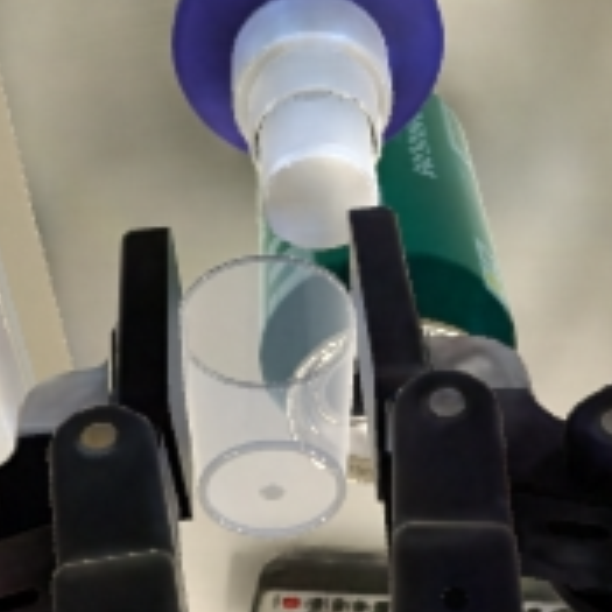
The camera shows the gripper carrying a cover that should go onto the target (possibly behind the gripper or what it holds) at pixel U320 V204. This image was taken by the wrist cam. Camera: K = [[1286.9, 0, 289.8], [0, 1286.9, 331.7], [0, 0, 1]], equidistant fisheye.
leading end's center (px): (266, 322)
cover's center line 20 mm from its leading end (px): (269, 426)
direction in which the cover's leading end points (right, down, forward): [-0.04, -0.68, 0.73]
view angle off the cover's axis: 43 degrees
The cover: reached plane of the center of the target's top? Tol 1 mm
no
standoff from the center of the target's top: 17.4 mm
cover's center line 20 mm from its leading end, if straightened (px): (267, 418)
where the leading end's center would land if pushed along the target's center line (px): (265, 251)
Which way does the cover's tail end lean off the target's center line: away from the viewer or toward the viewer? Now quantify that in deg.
away, 4 degrees
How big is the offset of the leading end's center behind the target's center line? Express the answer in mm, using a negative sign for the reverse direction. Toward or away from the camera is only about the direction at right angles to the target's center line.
8.2
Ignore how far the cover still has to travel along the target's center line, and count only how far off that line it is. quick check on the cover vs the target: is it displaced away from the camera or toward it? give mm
away from the camera, 8.2 mm
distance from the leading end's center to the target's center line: 11.9 mm
